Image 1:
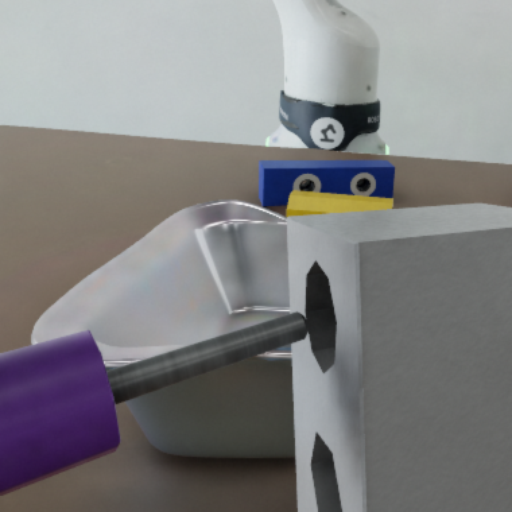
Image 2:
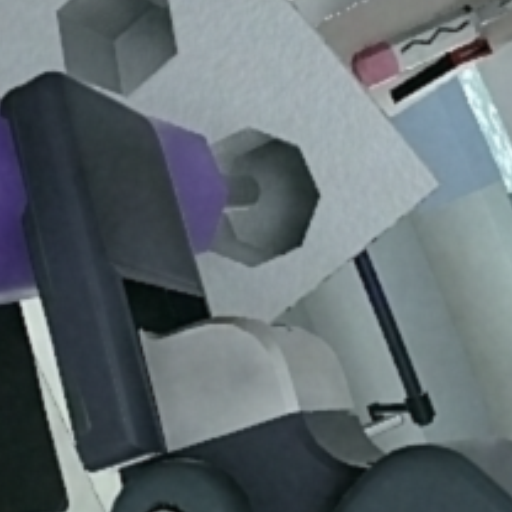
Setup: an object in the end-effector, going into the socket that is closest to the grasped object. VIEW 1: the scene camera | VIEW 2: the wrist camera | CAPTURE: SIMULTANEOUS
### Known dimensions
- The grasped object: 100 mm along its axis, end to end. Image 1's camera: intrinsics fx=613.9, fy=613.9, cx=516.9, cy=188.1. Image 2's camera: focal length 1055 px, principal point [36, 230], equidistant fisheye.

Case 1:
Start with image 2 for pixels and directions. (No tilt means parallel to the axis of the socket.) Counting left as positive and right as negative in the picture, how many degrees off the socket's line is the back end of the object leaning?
11°

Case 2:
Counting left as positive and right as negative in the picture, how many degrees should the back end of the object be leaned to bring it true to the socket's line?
-11°

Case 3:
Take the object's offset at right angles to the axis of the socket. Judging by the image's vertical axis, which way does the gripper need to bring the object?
Down

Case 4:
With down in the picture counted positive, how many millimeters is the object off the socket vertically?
-1.0 mm

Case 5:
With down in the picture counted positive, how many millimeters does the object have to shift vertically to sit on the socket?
1.0 mm
